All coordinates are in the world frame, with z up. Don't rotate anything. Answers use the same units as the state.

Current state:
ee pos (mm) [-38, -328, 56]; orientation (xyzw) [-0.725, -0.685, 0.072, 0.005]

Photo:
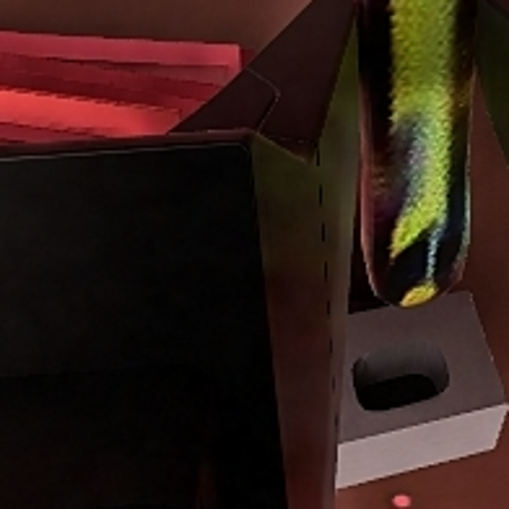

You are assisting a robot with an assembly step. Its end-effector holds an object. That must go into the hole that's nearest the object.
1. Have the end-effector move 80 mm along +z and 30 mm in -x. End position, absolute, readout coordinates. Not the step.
[-68, -328, 136]
